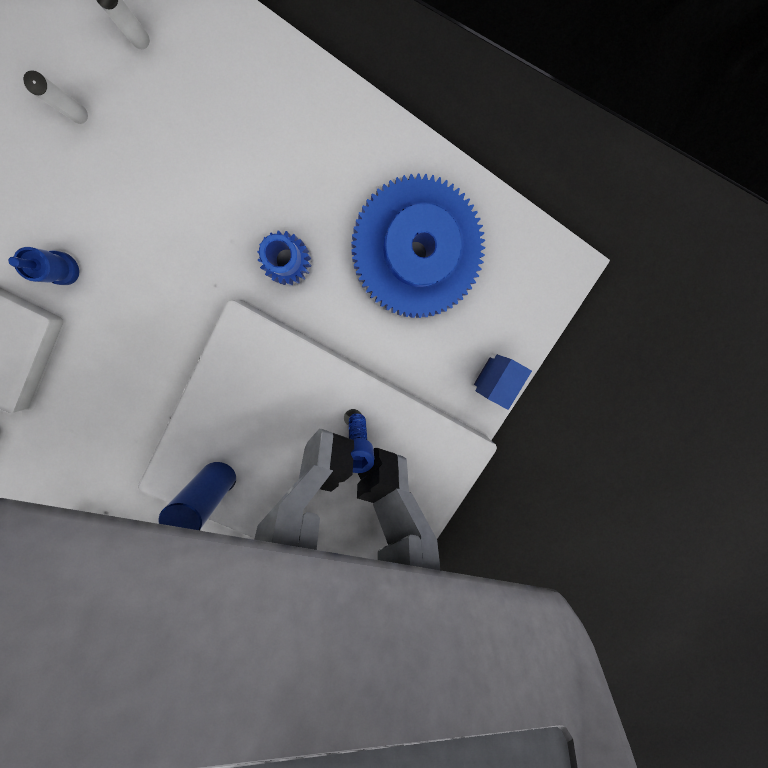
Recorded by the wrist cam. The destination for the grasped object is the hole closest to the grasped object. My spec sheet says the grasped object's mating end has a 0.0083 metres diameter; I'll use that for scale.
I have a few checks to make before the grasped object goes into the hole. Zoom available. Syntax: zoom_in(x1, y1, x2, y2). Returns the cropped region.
zoom_in(320, 380, 420, 480)
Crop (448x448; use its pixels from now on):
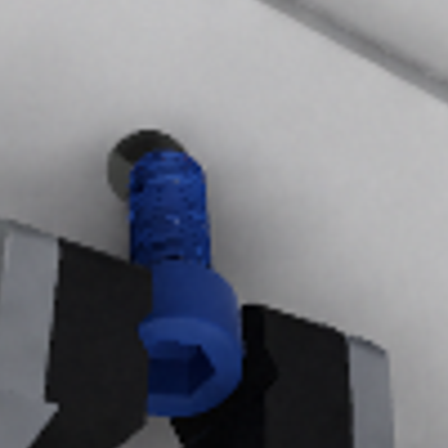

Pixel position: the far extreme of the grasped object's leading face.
(165, 207)

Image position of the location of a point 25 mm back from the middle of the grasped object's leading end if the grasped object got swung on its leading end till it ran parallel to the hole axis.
(167, 264)

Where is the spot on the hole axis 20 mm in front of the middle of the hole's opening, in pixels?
(146, 234)

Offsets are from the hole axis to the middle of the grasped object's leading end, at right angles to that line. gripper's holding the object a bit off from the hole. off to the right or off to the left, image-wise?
to the right

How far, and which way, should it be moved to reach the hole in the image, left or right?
2.0 mm left

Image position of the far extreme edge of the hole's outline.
(148, 208)

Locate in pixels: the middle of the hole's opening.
(148, 169)

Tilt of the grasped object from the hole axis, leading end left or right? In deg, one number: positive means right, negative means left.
-1.2

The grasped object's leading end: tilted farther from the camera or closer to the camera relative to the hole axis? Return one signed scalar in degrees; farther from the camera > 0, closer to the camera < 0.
-19.8

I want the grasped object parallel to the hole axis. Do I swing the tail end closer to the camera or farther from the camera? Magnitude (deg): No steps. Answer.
closer, 19.8°

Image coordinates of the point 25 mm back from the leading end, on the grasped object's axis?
(172, 342)

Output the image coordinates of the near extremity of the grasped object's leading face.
(166, 146)

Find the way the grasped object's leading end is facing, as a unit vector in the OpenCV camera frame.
[-0.09, -0.53, 0.84]

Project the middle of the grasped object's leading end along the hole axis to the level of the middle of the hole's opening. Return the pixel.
(166, 167)

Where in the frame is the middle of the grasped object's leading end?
(166, 177)
